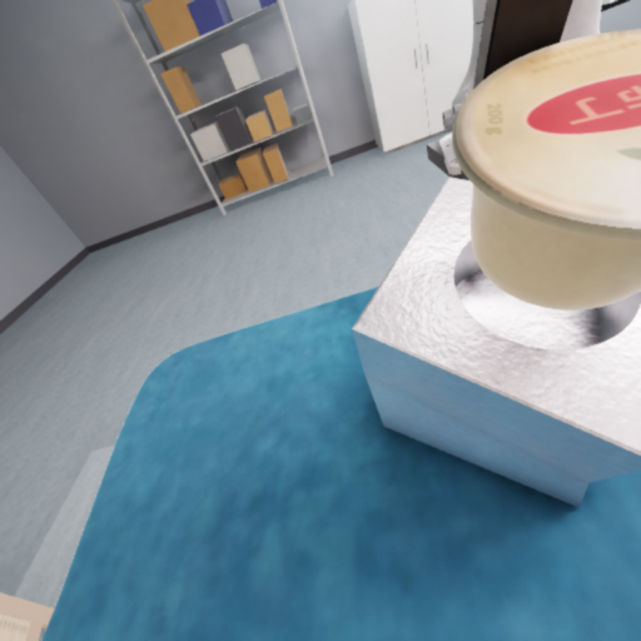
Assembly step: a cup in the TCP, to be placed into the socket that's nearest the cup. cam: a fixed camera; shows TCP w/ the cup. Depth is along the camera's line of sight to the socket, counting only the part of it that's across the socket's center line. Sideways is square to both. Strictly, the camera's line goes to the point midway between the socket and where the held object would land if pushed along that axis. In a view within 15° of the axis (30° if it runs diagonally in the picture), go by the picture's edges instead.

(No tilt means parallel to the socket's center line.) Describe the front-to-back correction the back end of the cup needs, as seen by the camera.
Leaning away from the camera

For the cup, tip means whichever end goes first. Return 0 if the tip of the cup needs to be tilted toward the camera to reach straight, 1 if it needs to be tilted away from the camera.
0

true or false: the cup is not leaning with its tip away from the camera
false

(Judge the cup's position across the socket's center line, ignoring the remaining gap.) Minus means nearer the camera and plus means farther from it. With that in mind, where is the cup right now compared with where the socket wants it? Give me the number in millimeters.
+4 mm

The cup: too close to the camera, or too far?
Too far
